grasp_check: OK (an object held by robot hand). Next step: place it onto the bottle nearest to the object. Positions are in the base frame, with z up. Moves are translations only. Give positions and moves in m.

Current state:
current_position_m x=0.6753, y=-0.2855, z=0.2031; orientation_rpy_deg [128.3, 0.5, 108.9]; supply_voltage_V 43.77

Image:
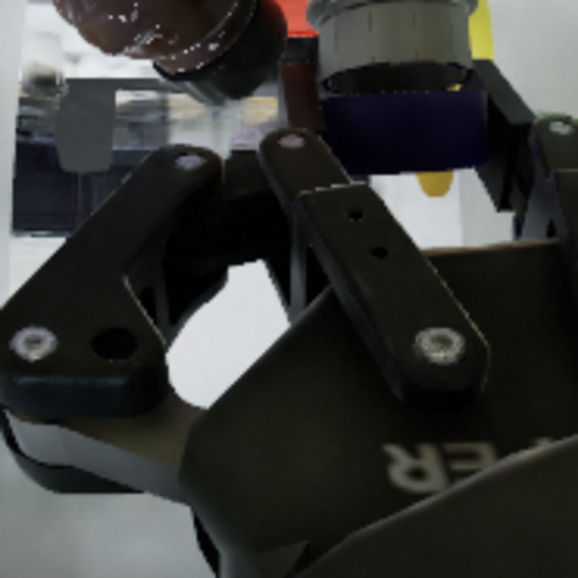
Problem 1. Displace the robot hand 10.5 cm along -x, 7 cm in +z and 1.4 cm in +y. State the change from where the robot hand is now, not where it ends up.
x=-0.1050, y=0.0140, z=0.0700
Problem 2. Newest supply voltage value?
43.77 V
